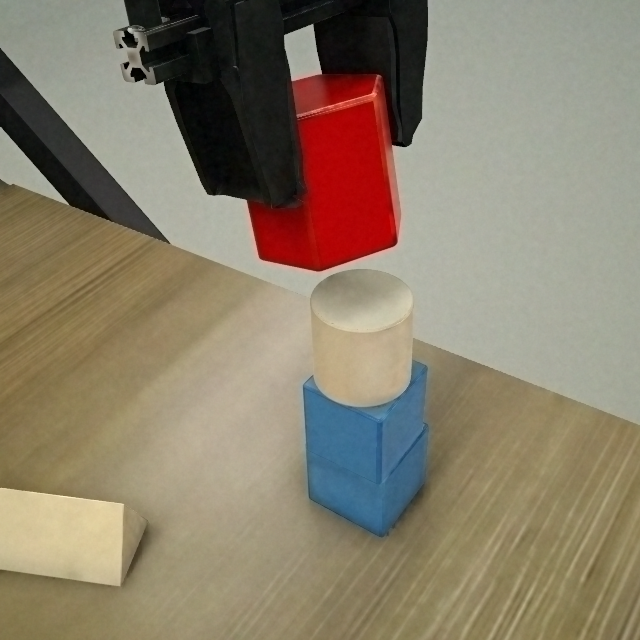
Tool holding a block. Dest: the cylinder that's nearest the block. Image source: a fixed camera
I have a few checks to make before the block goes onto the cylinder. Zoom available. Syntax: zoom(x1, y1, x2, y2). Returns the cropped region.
zoom(140, 70, 460, 390)
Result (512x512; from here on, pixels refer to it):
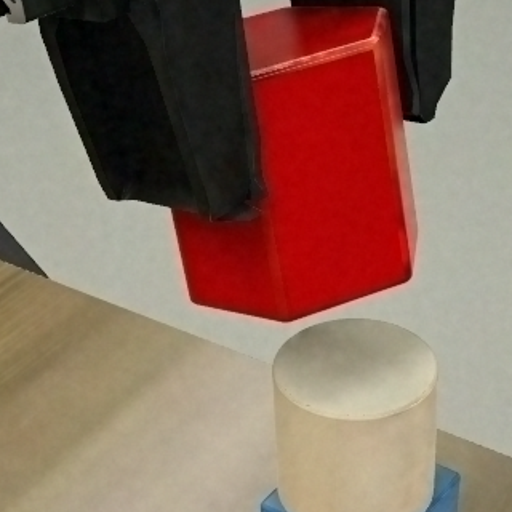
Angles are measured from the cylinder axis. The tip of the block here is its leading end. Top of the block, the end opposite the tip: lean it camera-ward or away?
Camera-ward
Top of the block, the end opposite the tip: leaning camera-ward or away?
Away
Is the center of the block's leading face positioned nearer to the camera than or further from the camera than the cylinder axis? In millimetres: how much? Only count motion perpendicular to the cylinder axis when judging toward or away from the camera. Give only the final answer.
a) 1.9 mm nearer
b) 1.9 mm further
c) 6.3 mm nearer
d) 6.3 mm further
d
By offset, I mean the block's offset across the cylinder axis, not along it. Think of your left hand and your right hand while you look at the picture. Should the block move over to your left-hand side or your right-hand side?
It should move over to the right-hand side.
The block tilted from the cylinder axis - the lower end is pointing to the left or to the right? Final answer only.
right
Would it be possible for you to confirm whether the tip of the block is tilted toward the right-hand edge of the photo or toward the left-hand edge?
It is tilted toward the right-hand edge.
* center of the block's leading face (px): (306,269)
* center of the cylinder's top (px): (355,364)
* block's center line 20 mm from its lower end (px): (287,158)
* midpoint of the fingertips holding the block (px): (287,167)
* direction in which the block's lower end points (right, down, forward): [0.16, 0.87, 0.46]
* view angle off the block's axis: 68 deg
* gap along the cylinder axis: 15.8 mm
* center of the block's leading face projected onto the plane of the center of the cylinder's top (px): (308,343)
